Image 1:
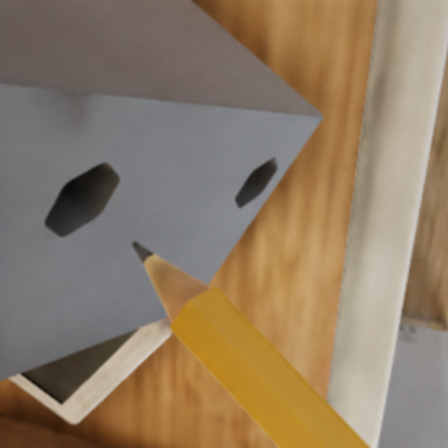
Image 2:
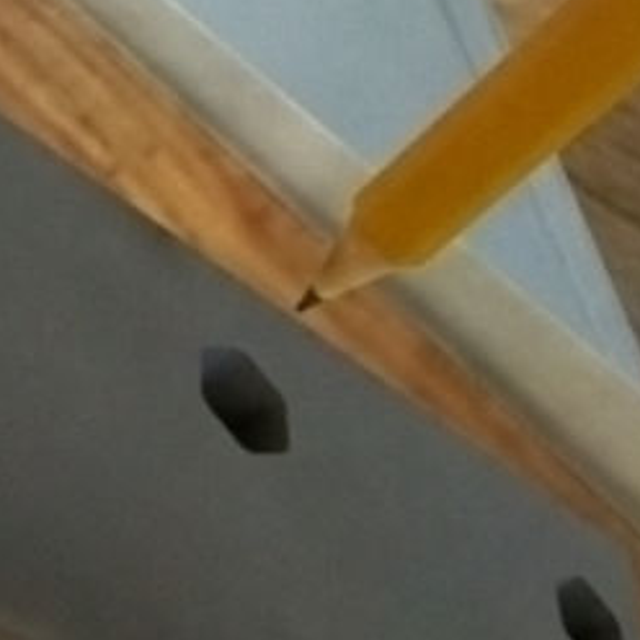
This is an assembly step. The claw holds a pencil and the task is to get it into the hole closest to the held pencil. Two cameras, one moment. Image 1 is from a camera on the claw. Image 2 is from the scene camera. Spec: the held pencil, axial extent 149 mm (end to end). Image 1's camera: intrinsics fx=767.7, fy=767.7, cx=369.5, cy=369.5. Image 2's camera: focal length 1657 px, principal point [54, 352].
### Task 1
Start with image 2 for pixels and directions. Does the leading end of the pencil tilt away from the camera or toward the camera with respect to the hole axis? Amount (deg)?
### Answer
6 degrees away

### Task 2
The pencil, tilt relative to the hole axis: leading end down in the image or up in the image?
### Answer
Down

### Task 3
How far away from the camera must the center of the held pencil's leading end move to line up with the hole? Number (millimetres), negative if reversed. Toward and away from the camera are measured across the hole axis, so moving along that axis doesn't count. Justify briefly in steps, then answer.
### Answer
Image 2: leading end at [298, 310], hole at [245, 399]
Image 1: leading end at [133, 242], hole at [83, 200]
Let g be the gap along the axis, d the offset away from image 2's camera, and s the offset downward in image 2
s ≈ -3.9 mm
In image 2 it looks 8.1 mm out along the axis: 0.85 g + 0.52 d + 0.01 s = 8.1
In image 1 it looks -0.2 mm across the axis (down is positive): -0.98 d + 0.19 s = -0.2
Solving: g = 9.9 mm, d = -0.6 mm
Final answer: 0.6

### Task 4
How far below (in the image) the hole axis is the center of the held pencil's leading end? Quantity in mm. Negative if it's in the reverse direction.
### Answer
-3.9
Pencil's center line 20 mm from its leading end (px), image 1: [243, 360]
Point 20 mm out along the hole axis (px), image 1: [201, 305]
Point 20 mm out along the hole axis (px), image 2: [416, 285]
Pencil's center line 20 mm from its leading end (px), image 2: [456, 169]
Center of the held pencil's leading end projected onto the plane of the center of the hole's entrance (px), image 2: [218, 365]
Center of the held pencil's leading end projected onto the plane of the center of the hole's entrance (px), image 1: [73, 189]
